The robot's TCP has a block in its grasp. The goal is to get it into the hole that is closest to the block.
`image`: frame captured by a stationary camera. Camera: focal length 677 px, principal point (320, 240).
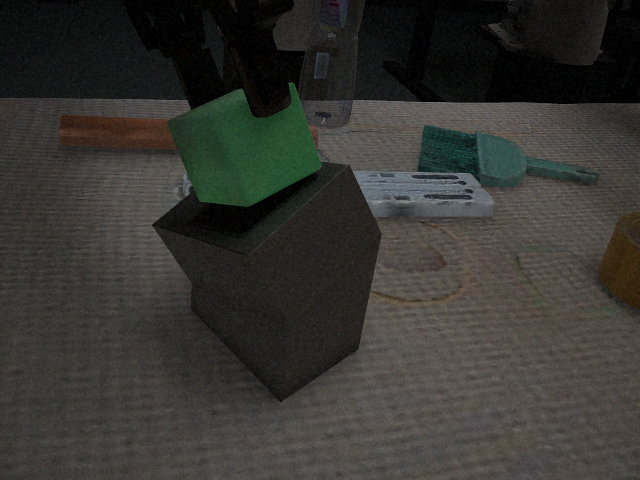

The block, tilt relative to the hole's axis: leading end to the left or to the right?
Left
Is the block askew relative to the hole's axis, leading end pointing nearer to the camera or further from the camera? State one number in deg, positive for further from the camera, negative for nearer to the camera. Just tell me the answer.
-8
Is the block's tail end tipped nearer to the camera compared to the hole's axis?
No
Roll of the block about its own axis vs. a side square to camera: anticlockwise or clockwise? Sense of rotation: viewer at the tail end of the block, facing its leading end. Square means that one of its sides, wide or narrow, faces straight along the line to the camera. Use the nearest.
Anticlockwise
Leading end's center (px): (259, 185)
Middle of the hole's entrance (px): (250, 200)
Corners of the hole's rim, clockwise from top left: (191, 221), (254, 168), (311, 177), (245, 236)
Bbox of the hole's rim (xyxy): [191, 168, 311, 236]
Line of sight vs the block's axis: 74 degrees
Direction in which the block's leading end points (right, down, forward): [0.30, 0.88, 0.37]
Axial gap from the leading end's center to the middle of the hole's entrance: 0.007 m
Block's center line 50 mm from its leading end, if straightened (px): (217, 110)
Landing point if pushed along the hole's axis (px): (265, 195)
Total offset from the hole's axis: 0.010 m
